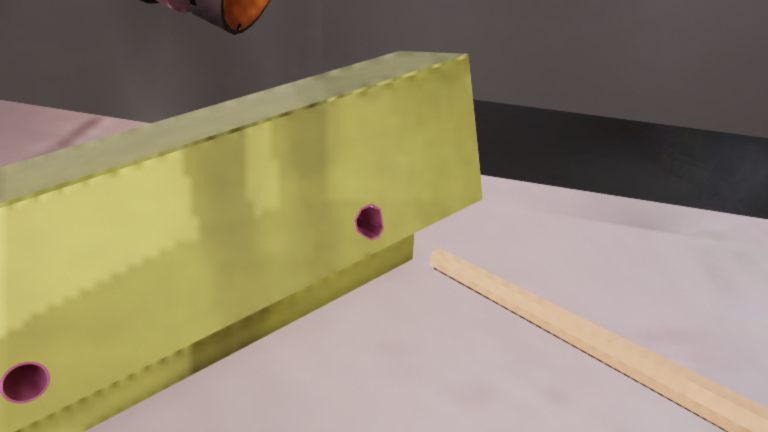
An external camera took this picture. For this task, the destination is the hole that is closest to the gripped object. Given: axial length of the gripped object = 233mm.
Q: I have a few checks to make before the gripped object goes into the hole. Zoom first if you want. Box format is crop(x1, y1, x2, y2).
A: crop(330, 140, 550, 360)
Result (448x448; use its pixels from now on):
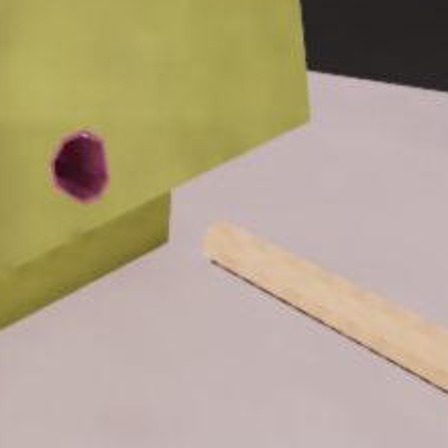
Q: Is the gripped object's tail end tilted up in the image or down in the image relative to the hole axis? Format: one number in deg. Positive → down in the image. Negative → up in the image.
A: 4
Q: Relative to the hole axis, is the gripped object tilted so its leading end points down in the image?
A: No
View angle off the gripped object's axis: 48 degrees
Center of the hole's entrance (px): [80, 169]
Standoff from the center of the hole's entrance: 20.4 mm
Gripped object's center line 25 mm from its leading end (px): [396, 338]
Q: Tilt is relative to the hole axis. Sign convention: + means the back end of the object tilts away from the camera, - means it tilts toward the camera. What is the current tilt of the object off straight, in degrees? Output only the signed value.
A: +2
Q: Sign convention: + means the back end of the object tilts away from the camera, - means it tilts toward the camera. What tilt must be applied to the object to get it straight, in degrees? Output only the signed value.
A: -2
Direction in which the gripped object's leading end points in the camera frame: [-0.60, -0.30, 0.74]
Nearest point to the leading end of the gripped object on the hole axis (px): [195, 216]
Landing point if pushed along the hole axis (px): [102, 195]
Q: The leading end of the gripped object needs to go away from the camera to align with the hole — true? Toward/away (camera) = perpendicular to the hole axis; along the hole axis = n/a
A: No
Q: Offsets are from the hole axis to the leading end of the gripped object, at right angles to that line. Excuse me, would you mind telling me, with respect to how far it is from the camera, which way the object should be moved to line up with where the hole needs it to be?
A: Nearer the camera
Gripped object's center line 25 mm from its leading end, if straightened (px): [399, 321]
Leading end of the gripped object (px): [217, 244]
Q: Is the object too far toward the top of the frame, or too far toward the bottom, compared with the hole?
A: Too far toward the bottom
